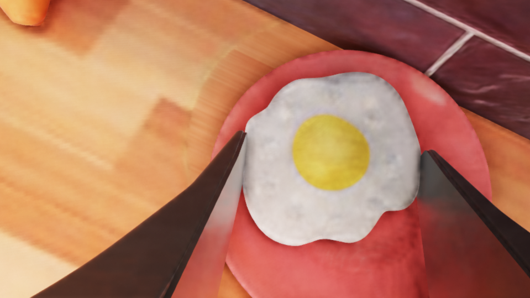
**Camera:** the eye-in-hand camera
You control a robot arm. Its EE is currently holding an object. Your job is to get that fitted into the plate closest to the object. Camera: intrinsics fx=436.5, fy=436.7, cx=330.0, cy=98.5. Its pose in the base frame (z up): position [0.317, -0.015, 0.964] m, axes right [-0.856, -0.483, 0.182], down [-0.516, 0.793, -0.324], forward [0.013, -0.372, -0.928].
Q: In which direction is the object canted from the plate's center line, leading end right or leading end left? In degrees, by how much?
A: 4 deg right

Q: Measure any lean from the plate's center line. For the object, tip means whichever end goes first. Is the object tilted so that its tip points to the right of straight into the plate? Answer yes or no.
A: yes

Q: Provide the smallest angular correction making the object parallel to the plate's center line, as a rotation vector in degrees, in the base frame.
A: [5, -1, 0]

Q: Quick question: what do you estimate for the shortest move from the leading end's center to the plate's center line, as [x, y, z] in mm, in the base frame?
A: [-13.8, 0.2, 0.0]

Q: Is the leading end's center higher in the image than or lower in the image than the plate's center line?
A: Higher

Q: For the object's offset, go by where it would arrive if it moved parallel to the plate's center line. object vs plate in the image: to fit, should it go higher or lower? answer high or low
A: low

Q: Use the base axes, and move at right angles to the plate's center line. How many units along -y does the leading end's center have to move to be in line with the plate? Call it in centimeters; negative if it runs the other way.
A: 0.0

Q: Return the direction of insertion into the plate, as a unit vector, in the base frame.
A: [0.00, 0.00, -1.00]

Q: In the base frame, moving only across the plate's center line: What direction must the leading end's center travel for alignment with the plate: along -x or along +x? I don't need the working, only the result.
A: -x

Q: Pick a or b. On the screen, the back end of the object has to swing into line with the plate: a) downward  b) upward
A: b

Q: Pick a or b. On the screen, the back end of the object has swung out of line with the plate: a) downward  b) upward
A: a

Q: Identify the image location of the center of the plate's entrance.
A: [361, 181]

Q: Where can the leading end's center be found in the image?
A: [330, 155]

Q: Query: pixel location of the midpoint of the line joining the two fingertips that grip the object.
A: [333, 147]

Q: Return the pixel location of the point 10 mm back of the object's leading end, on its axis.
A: [333, 150]

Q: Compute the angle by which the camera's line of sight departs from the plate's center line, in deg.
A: 17

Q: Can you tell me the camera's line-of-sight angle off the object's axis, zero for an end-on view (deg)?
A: 10

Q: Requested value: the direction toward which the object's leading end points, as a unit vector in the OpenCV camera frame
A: [-0.11, 0.26, 0.96]

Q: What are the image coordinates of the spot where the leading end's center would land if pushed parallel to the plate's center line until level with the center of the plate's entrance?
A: [325, 159]

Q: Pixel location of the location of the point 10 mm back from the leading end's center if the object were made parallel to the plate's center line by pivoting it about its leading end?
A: [336, 148]

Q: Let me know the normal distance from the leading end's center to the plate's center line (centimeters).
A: 1.4
